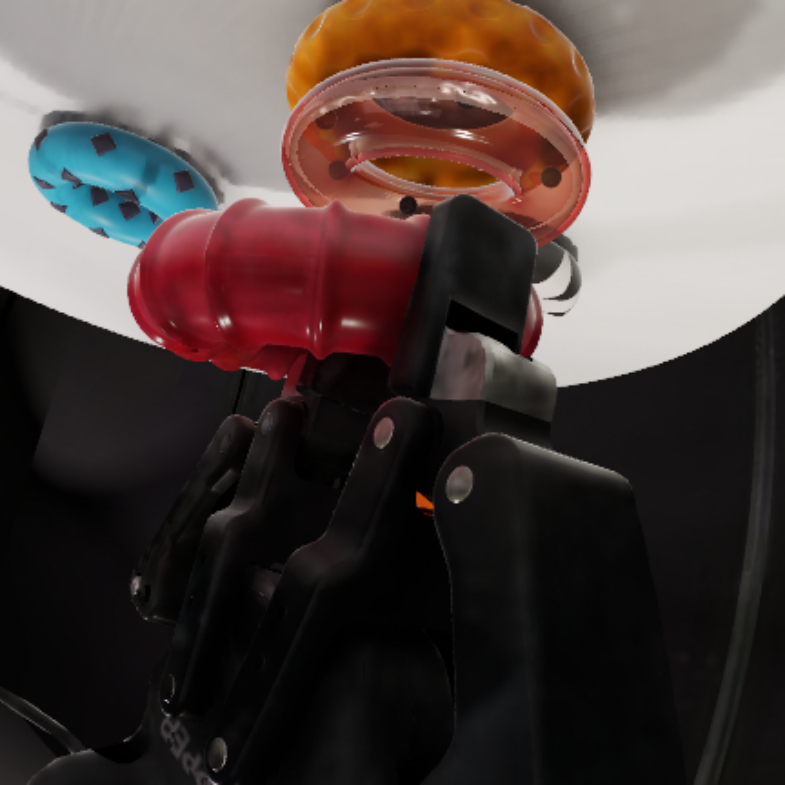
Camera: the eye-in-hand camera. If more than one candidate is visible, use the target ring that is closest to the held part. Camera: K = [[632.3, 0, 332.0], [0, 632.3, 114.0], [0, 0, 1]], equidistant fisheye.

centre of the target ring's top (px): (427, 212)
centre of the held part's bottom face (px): (340, 253)
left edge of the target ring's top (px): (292, 186)
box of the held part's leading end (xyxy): [178, 190, 505, 292]
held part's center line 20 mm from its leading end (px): (330, 333)
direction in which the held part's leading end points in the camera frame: [0.11, -0.87, 0.48]
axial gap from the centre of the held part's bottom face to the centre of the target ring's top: 16.6 mm
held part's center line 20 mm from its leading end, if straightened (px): (322, 331)
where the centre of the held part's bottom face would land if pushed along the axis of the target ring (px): (353, 193)

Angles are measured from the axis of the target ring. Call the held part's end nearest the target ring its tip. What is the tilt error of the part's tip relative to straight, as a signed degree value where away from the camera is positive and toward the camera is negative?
-4°

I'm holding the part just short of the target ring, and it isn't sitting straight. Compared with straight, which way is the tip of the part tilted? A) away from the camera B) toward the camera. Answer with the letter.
B

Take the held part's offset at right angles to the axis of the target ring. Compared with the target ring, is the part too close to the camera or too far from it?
Too close

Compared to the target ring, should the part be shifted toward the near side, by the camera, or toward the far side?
Toward the far side, 2.7 mm.

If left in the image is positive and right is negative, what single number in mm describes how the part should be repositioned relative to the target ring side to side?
-19.4 mm

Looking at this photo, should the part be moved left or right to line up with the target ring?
It should be moved right.

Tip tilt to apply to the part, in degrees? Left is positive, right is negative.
-6°
